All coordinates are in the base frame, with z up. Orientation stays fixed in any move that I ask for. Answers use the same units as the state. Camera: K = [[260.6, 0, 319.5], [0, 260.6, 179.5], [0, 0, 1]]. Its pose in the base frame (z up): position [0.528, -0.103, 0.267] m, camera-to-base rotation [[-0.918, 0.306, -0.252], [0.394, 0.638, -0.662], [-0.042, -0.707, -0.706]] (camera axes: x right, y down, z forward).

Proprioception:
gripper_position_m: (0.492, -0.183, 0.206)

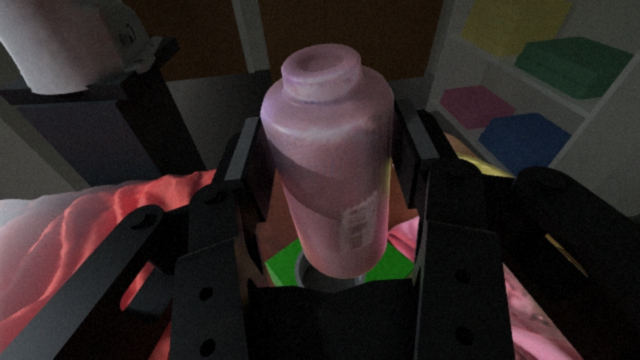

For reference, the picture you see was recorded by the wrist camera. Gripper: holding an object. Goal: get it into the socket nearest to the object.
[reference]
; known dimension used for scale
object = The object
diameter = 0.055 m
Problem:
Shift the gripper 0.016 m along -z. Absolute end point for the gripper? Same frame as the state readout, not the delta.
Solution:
(0.492, -0.183, 0.190)
